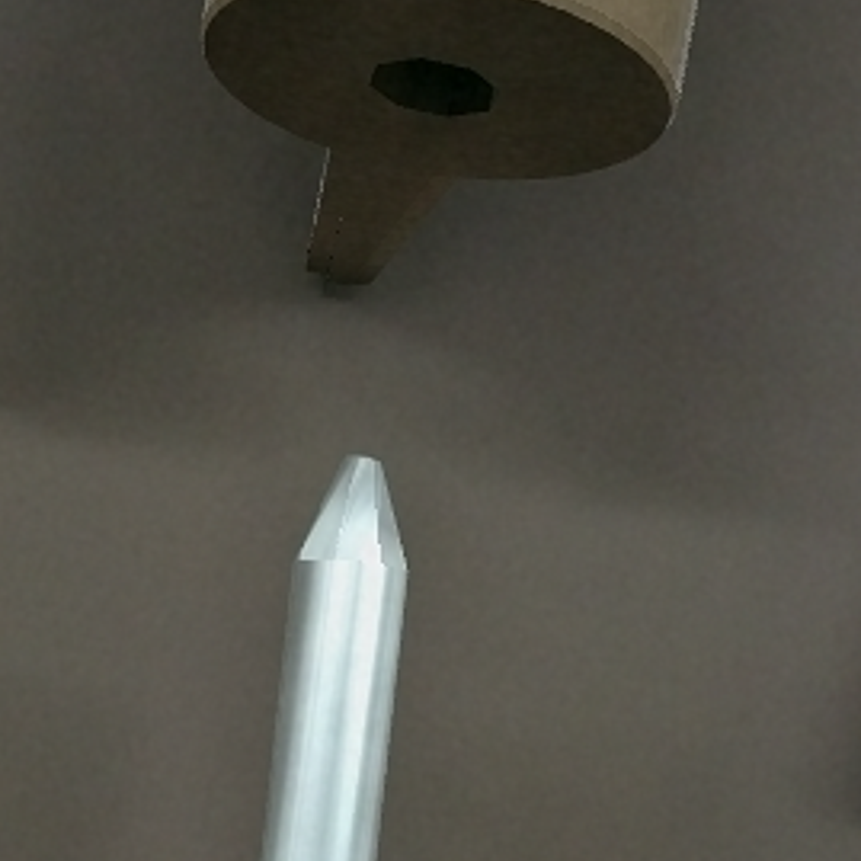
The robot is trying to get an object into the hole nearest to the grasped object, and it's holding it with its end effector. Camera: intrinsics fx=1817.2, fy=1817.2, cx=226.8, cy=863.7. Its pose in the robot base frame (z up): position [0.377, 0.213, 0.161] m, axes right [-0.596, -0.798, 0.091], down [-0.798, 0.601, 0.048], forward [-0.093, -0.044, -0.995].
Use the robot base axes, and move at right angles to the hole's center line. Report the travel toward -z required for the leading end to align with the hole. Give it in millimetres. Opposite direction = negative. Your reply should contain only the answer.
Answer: 1

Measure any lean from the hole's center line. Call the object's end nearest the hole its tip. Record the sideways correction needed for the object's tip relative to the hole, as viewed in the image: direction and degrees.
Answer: Right, 4°

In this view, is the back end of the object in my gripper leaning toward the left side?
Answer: No

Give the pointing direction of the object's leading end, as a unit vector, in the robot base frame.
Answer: [0.73, -0.68, 0.00]

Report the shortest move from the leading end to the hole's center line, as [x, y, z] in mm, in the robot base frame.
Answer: [-0.2, -0.2, -0.6]
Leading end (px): (361, 457)
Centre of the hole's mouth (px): (434, 88)
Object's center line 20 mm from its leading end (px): (327, 771)
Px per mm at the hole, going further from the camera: 6.5
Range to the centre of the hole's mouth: 12.6 cm
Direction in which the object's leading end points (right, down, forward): [0.11, -0.99, -0.04]
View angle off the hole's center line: 68°
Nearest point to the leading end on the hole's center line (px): (364, 460)
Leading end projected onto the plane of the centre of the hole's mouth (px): (431, 83)
